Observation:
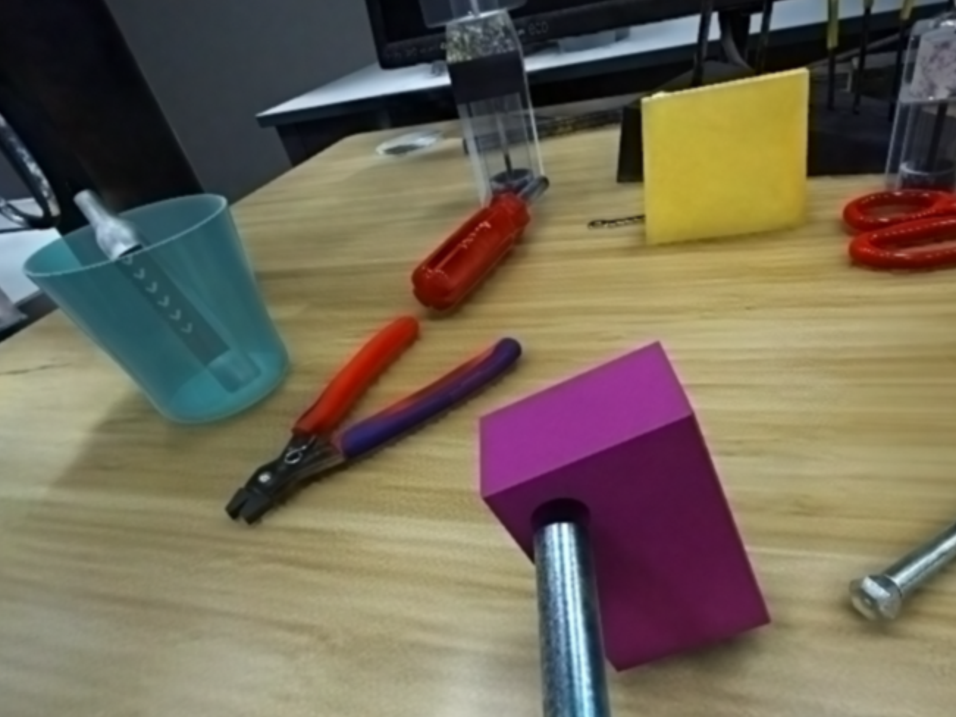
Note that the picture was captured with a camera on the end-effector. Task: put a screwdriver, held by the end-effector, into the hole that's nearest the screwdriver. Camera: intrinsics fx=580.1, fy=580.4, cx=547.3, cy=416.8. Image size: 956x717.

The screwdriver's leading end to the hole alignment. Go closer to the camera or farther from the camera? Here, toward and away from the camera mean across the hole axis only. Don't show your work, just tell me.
closer
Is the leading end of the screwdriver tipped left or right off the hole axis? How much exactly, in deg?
4 degrees right
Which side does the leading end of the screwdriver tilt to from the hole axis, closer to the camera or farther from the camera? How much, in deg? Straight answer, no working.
15 degrees closer
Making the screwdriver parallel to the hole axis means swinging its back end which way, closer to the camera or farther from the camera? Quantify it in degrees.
15 degrees closer
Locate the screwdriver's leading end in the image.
[561, 533]
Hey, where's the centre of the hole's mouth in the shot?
[560, 519]
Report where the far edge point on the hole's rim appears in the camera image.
[563, 539]
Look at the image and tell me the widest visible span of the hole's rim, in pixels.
61
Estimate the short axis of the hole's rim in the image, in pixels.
41
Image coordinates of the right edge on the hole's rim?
[591, 514]
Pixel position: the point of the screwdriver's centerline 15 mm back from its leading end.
[568, 616]
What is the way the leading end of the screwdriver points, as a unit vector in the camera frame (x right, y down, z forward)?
[-0.06, -0.80, 0.59]
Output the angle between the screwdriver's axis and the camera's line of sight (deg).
65
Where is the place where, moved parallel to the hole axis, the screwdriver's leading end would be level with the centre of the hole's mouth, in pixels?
[561, 527]
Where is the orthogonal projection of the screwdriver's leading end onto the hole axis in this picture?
[561, 525]
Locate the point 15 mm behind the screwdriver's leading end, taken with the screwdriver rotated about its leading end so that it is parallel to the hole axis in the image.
[572, 604]
